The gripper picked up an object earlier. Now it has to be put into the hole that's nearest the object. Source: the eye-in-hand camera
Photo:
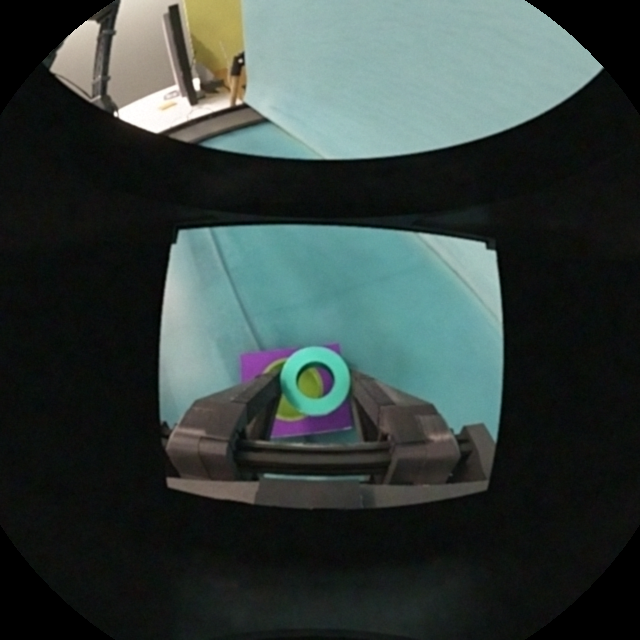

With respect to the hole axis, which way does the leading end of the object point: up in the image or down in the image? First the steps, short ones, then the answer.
Leading end at (315, 384)
10 mm back along its center line: (315, 382)
If it were straight, that would be at (315, 381)
The difference has a component of 1.0 px down in the image
At about 1.49 px/mm, that's 1.0 / 1.49 = 0.7 mm
Its top leans asin(0.7 / 10) = 4° that way, so its leading end points up in the image
=> up
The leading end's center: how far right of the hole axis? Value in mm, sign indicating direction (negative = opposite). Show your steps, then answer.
Leading end at (315, 384), hole at (290, 388)
Gap along the axis ≈ 21.0 mm
Pushed straight in, it lands at (315, 390)
Its miss has a component of 25.7 px right
Scale that way ≈ 1.31 px/mm
Offset = 25.7 / 1.31 = 19.6 mm
=> 19.6
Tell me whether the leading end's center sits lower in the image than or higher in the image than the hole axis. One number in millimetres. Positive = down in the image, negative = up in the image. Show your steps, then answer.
Leading end at (315, 384), hole at (290, 388)
Gap along the axis ≈ 21.0 mm
Pushed straight in, it lands at (315, 390)
Its miss has a component of 1.8 px down in the image
Scale that way ≈ 1.28 px/mm
Offset = 1.8 / 1.28 = 1.4 mm
=> 1.4
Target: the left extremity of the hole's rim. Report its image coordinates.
(261, 387)
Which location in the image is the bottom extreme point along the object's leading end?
(315, 415)
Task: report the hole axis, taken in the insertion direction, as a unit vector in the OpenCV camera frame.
[-0.01, 0.45, 0.89]
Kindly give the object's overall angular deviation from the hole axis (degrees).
4°
